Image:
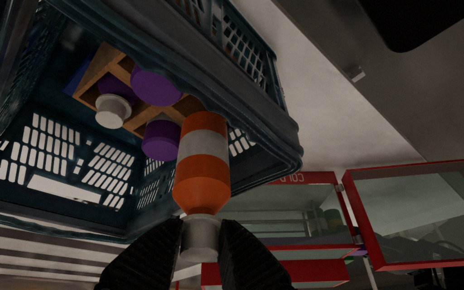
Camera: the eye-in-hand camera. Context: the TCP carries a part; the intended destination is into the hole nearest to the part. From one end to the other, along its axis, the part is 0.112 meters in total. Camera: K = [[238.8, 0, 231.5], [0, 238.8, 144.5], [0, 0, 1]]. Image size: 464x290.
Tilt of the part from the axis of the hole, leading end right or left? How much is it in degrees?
0°

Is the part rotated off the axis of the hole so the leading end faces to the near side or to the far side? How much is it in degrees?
7° to the far side

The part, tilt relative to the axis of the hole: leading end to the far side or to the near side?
Far side
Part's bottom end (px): [204, 127]
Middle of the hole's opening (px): [205, 109]
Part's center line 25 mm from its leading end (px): [203, 146]
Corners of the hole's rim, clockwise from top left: [171, 105], [208, 81], [238, 112], [202, 131]
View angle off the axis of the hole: 43°
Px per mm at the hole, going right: 1.0
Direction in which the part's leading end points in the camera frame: [-0.05, -0.70, 0.71]
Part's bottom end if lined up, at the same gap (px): [204, 129]
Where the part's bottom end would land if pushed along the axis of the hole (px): [205, 106]
